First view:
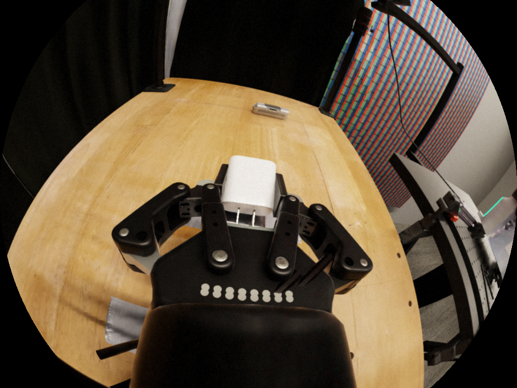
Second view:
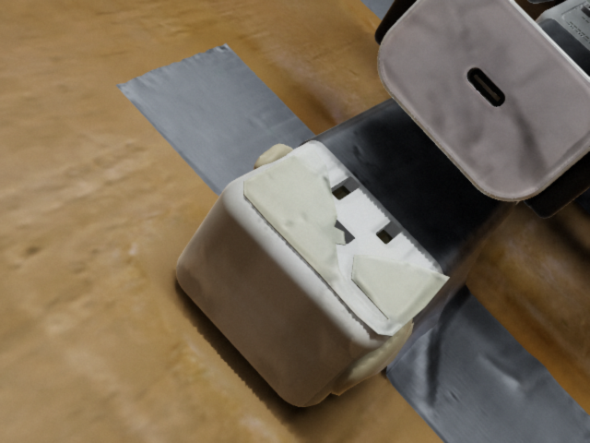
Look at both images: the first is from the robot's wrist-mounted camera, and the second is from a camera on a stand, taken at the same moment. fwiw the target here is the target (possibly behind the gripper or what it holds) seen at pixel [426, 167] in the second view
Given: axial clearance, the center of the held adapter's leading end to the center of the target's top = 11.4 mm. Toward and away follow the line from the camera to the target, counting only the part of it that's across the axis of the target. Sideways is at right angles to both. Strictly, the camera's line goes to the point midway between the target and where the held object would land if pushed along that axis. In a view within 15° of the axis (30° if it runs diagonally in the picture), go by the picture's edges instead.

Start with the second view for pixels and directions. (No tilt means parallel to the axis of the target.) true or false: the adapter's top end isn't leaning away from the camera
false

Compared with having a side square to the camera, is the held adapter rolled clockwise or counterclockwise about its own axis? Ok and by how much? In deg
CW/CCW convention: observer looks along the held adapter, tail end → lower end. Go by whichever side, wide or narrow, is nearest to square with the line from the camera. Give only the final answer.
Clockwise, 6°

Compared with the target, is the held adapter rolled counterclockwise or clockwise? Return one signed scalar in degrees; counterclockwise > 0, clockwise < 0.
-1

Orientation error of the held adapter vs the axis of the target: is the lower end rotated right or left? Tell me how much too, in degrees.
Left, 5°

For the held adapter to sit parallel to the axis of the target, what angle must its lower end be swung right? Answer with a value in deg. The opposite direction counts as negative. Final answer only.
5

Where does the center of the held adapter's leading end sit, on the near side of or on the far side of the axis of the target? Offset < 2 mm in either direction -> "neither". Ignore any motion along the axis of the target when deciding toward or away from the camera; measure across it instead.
Near side

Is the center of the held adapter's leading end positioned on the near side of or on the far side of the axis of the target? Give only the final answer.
Near side
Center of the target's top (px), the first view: (244, 203)
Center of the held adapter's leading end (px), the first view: (247, 192)
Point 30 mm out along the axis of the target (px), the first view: (251, 181)
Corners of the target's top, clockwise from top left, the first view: (227, 182), (264, 188), (264, 227), (221, 220)
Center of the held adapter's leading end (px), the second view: (448, 137)
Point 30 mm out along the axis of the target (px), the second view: (512, 72)
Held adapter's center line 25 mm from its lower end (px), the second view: (538, 53)
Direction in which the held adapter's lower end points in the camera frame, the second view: [-0.67, 0.66, 0.35]
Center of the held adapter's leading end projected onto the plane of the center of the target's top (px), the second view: (418, 171)
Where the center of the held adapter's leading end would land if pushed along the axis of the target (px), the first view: (245, 200)

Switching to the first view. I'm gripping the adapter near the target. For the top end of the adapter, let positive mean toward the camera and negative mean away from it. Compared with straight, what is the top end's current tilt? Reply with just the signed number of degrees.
20

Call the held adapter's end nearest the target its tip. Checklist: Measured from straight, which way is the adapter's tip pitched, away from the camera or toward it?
The tip is pitched 20° away from the camera.
